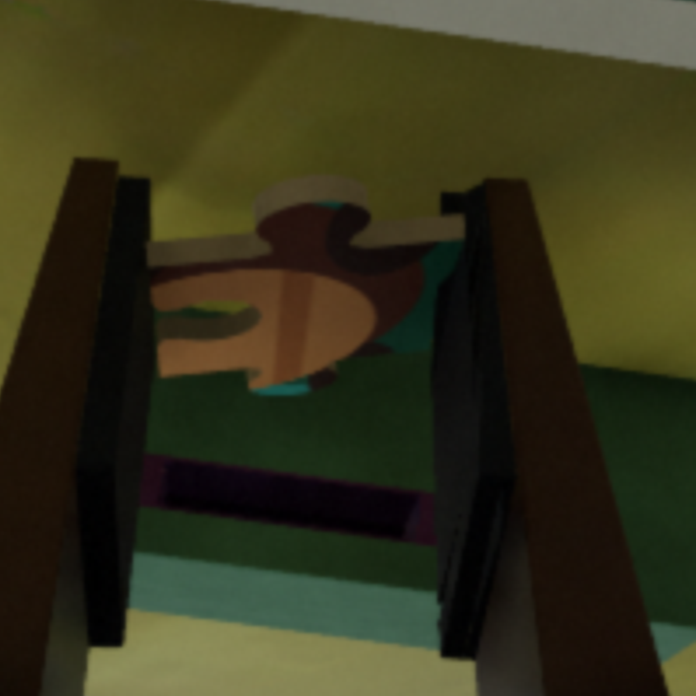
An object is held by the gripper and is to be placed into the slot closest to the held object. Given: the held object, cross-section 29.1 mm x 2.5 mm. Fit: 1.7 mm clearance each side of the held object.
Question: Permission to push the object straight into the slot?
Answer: No. Twist the object 14° clockwise, as seen from its tail end. Shift the object 3 mm right and 7 mm to the near side. Then guide it straight in.
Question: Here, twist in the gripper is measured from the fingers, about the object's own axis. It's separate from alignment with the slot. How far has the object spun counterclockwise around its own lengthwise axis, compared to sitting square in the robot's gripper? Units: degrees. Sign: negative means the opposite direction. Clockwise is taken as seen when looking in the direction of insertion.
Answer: 9
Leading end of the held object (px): (290, 384)
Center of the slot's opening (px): (290, 499)
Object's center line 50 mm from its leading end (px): (314, 188)
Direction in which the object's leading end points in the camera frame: [-0.08, 0.38, 0.92]
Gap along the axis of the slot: 21 mm
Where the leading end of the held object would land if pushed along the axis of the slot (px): (279, 441)
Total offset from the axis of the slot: 8 mm
